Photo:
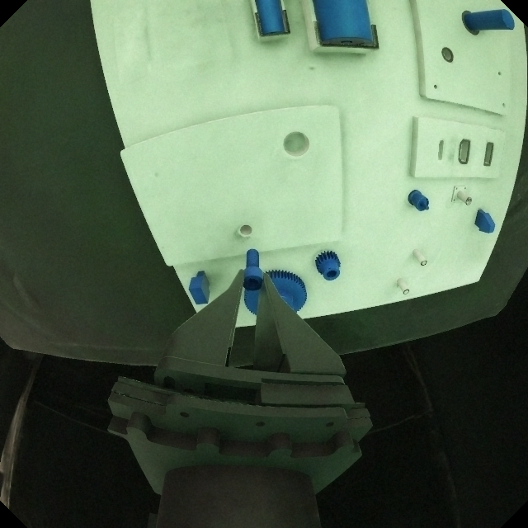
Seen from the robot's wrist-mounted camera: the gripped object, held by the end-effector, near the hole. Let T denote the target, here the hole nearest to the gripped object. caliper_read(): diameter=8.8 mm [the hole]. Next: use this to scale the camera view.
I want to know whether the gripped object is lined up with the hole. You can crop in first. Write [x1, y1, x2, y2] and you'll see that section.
[210, 200, 310, 300]
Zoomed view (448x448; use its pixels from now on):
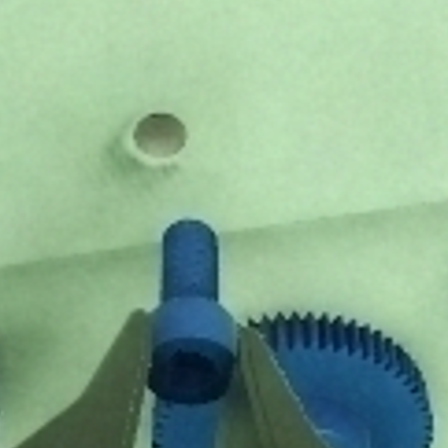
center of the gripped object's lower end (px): (189, 240)
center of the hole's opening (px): (160, 136)
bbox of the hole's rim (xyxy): [134, 113, 186, 158]
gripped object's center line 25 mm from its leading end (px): (190, 356)
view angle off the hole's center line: 31 deg
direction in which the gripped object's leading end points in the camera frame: [-0.04, -0.63, 0.77]
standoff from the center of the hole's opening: 30.2 mm
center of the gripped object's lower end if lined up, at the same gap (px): (155, 241)
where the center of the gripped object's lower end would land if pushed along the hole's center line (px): (190, 135)
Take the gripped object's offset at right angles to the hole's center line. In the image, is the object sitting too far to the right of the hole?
Yes
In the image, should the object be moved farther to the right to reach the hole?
No
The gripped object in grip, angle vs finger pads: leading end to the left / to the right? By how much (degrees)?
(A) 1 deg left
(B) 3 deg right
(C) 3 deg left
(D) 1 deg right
C
